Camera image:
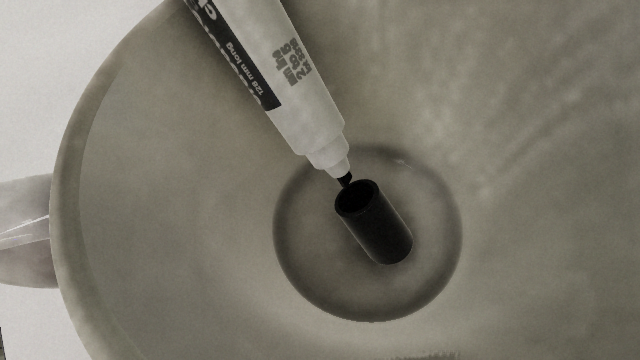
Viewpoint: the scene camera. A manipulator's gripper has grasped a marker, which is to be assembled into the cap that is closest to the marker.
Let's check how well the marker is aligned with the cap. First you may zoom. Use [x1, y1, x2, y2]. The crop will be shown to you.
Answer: [280, 110, 450, 280]
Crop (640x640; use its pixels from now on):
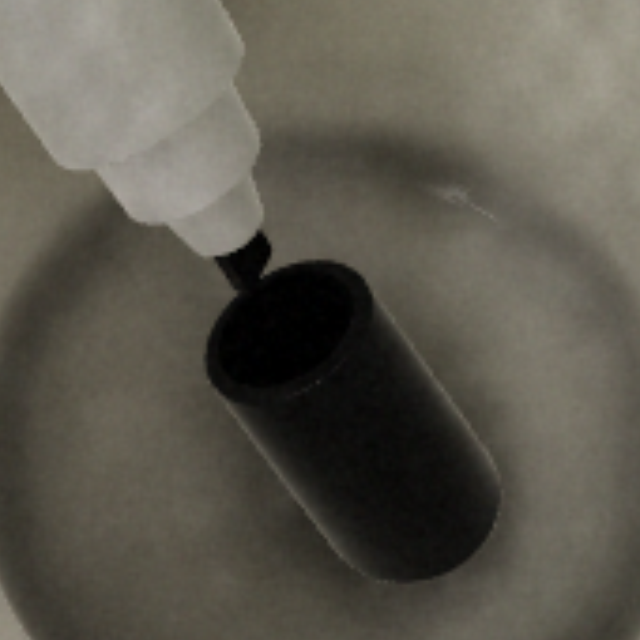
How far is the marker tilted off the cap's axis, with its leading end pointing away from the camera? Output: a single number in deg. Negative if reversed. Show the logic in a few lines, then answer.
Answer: If it were straight, the marker would be seen about 52° from end-on
It's seen about 55° from end-on
Its rear end leans 55 - 52 = 3° further from the camera, so its leading end points nearer to the camera
Final answer: -3
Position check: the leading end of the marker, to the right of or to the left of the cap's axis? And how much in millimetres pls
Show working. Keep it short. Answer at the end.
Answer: Leading end at (254, 281), cap at (283, 327)
Gap along the axis ≈ 6.4 mm
Pushed straight in, it lands at (286, 327)
Its miss has a component of 2.1 px to the right
Scale that way ≈ 11.07 px/mm
Offset = 2.1 / 11.07 = 0.2 mm
Final answer: 0.2 mm right
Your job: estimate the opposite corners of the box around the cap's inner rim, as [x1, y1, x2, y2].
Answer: [218, 273, 353, 387]
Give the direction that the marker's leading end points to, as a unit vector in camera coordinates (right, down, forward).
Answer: [0.50, 0.70, 0.51]
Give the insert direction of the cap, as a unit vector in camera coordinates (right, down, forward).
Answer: [0.52, 0.66, 0.55]
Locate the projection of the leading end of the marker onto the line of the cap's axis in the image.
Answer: (251, 281)
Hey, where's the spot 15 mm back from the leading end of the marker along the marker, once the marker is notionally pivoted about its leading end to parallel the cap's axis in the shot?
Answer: (166, 156)
